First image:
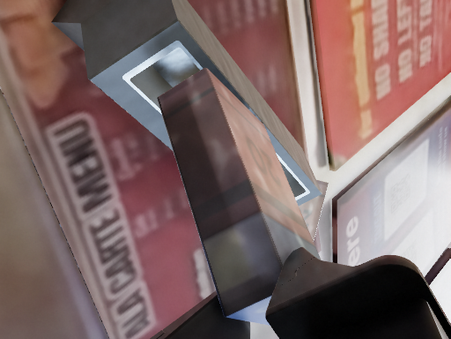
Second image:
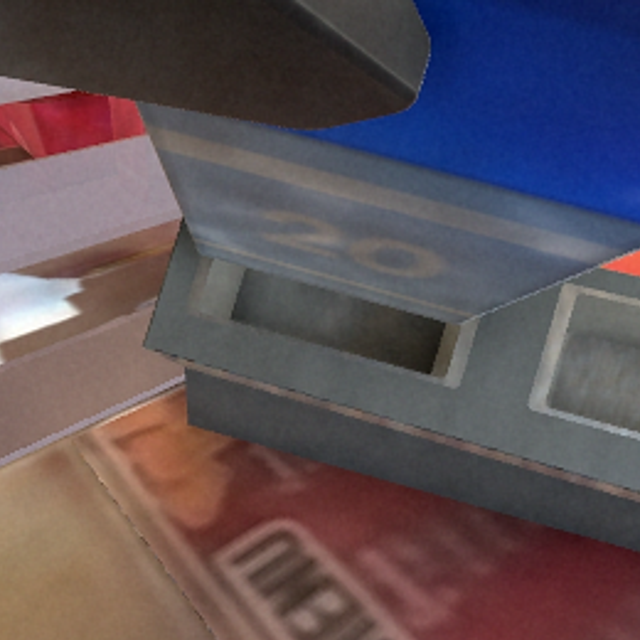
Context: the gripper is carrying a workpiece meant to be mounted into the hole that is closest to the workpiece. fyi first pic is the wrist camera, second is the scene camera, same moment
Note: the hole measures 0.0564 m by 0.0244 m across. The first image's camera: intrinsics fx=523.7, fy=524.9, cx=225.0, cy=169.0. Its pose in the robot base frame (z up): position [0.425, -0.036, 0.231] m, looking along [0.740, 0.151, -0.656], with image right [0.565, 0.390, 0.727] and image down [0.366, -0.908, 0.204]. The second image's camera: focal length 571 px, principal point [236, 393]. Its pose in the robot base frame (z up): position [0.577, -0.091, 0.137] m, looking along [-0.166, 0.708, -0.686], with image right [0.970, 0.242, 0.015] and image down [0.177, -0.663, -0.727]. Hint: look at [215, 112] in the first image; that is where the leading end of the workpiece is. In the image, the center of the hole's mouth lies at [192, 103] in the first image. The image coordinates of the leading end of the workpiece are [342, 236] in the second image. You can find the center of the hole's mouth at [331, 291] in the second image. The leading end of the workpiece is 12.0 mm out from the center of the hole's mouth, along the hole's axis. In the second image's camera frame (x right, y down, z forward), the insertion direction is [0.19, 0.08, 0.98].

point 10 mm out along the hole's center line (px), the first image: [197, 119]
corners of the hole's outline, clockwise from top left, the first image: [128, 79], [179, 46], [246, 122], [202, 148]
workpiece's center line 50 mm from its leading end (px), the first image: [254, 219]
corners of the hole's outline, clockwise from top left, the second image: [228, 210], [478, 268], [445, 379], [197, 311]
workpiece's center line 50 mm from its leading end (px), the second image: [403, 104]
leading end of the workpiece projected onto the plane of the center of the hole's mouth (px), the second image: [342, 255]
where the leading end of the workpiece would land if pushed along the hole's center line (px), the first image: [208, 93]
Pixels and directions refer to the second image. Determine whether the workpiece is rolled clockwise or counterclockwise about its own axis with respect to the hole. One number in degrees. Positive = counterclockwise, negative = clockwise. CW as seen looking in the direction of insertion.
+1
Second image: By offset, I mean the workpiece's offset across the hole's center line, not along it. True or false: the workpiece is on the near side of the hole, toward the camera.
False
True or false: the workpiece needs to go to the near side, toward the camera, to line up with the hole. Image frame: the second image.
True
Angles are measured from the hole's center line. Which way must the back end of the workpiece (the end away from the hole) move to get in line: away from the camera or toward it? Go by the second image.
Away from the camera
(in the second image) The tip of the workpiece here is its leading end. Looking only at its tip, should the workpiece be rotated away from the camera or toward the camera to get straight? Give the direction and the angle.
Toward the camera, 4°
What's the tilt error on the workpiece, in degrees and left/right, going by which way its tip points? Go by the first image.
2° left
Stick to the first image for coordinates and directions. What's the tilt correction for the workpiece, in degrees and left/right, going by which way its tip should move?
2° right
